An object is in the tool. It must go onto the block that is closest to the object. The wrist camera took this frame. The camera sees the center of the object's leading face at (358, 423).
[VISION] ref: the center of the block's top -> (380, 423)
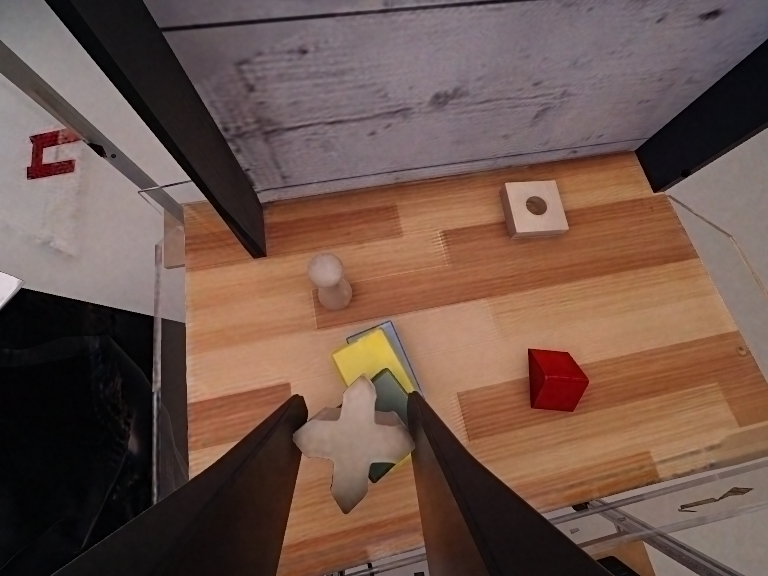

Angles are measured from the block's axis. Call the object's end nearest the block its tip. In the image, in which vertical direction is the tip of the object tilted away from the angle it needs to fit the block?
Up

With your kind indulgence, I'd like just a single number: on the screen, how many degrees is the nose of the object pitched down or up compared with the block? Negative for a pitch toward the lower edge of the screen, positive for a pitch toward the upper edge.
+1.5°

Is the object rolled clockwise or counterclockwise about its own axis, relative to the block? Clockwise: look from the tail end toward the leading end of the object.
Counterclockwise

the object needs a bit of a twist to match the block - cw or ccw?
cw

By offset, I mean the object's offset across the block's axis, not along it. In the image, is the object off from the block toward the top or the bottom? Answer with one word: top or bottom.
top

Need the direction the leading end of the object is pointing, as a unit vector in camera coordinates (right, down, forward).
[-0.04, 0.25, 0.97]

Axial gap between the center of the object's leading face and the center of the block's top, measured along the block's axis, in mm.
Hard to tell from nearly end-on: roughly 0 to 13 mm. A look from the side would help.

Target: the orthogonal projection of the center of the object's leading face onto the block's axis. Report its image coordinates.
(381, 426)

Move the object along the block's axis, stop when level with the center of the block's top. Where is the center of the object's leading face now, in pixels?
(358, 420)

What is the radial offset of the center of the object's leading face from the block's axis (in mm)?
8.2 mm
